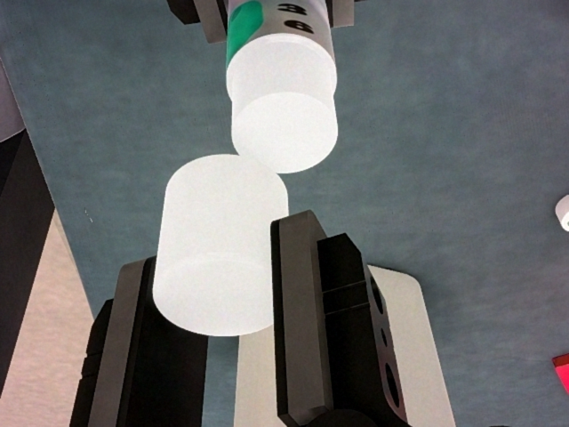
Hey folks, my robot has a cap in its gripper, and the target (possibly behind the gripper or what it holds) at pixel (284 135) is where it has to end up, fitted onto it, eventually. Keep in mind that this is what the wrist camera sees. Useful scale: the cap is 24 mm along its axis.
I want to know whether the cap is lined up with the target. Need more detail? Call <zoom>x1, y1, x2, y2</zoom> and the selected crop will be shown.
<zoom>50, 30, 360, 340</zoom>
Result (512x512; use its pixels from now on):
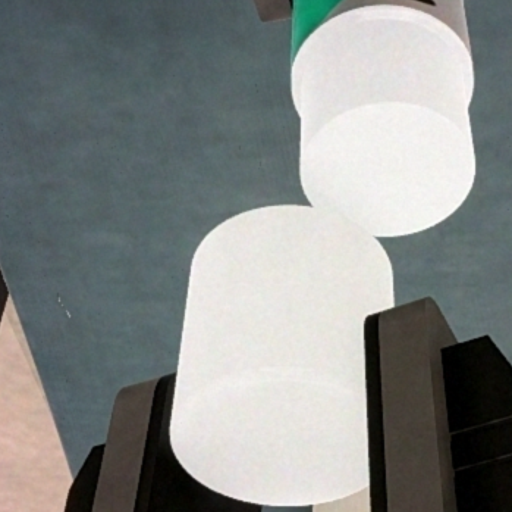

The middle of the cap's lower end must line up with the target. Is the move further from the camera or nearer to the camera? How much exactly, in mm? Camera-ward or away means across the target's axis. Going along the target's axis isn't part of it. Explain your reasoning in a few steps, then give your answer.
Leading end at [292, 278], target at [387, 174]
Gap along the axis ≈ 6.7 mm
Pushed straight on, it lands at [294, 239]
Its miss has a component of 64.8 px further from the camera
Scale that way ≈ 6.33 px/mm
Offset = 64.8 / 6.33 = 10.2 mm
Final answer: 10.2 mm nearer

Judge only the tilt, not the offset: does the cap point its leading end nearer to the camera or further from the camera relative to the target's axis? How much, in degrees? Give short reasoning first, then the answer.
If it were straight, the cap would be seen about 46° from end-on
It's seen about 46° from end-on
Its rear end leans 46 - 46 = 0°
Final answer: 0 degrees
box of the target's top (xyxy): [299, 102, 475, 237]
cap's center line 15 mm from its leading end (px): [288, 379]
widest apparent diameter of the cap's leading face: 201 px
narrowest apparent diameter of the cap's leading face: 140 px
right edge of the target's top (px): [476, 174]
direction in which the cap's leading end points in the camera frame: [-0.03, -0.73, 0.68]
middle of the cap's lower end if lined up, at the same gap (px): [389, 214]
